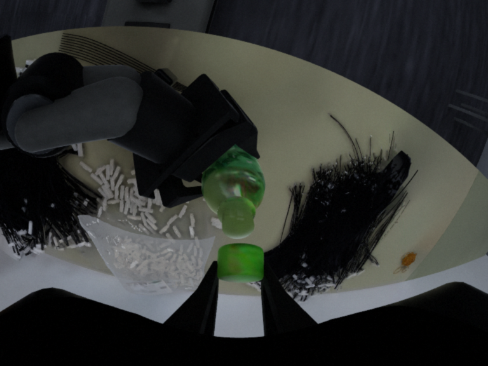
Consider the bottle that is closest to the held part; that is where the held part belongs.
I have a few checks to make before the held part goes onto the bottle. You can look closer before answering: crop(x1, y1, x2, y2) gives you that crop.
crop(210, 190, 310, 290)
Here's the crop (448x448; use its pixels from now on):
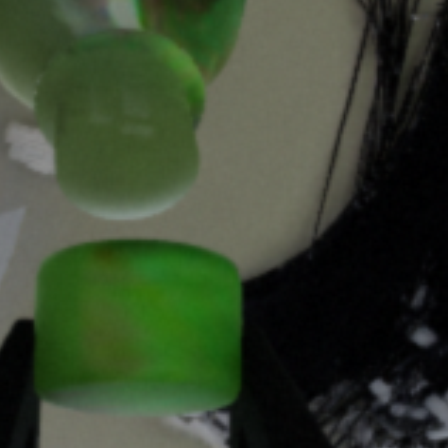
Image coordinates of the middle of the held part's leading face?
(138, 275)
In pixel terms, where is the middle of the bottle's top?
(127, 168)
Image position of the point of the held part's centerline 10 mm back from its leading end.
(137, 339)
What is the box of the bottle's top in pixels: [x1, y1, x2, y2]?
[55, 110, 199, 220]
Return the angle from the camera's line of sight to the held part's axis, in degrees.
71
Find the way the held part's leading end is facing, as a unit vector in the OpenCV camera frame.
[0.01, -0.79, 0.61]
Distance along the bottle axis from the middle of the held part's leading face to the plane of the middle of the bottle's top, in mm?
23.7 mm
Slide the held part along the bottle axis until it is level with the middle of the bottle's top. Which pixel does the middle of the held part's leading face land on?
(126, 170)
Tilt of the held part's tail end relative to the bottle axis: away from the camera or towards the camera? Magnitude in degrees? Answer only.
23 degrees away
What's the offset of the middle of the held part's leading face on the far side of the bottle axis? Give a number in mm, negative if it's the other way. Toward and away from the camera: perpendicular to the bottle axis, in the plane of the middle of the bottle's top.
+0.5
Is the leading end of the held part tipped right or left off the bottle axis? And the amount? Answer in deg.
7 degrees right
